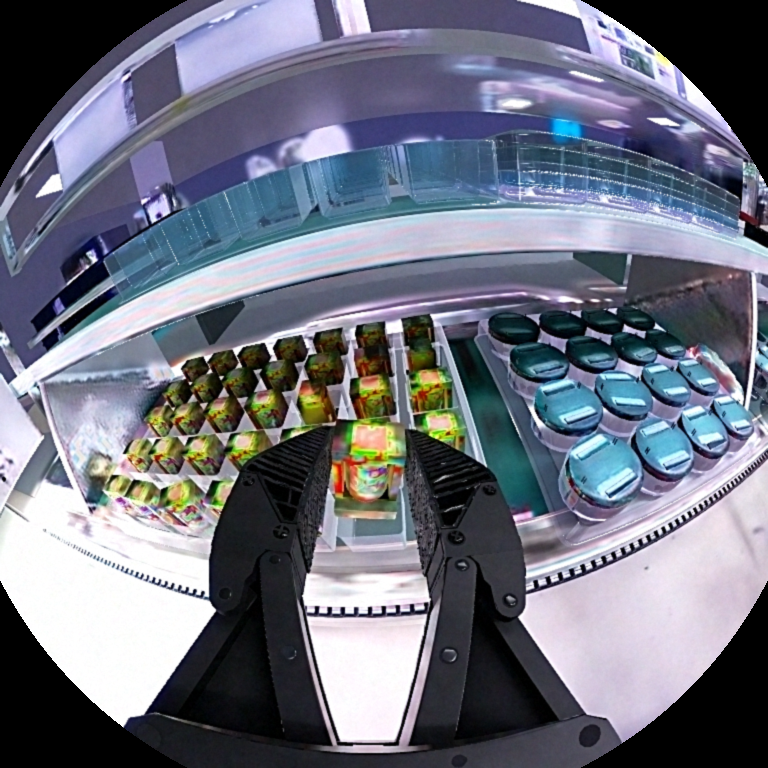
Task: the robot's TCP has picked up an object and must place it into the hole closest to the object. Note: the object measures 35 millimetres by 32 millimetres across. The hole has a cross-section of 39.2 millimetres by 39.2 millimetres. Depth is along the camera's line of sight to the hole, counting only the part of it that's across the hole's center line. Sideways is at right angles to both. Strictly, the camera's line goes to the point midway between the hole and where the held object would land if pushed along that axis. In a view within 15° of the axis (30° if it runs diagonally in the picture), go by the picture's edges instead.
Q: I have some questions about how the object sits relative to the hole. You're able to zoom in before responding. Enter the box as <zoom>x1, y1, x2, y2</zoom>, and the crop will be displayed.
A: <zoom>290, 410, 440, 560</zoom>
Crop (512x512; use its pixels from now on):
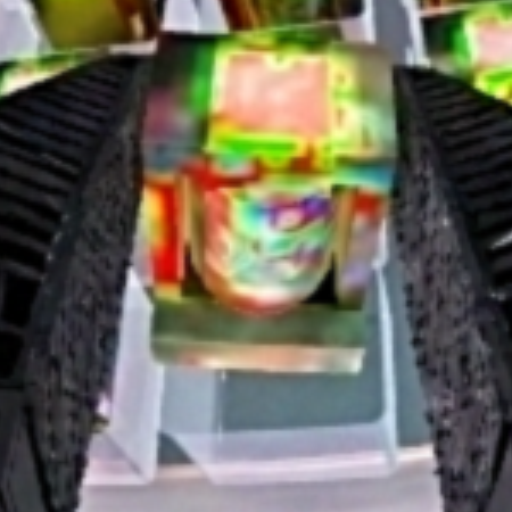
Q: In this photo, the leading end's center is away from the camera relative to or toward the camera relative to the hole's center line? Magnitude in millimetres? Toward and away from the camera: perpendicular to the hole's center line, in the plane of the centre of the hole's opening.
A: 0 mm
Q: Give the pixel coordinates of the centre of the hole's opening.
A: [270, 328]
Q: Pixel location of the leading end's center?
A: [257, 290]
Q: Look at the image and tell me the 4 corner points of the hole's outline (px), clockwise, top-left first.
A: [171, 243], [378, 226], [388, 423], [153, 434]
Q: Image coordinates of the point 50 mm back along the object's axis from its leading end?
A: [271, 101]
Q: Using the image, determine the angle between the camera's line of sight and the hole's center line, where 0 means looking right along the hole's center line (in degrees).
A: 30°
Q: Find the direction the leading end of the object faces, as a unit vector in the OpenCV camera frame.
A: [-0.08, 0.78, 0.62]
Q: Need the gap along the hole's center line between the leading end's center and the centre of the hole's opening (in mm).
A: 13 mm
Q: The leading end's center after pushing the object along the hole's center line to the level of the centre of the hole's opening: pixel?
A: [273, 325]
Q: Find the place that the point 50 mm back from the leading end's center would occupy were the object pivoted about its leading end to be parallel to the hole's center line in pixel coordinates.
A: [179, 102]
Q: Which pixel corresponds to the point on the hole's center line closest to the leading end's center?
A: [254, 293]
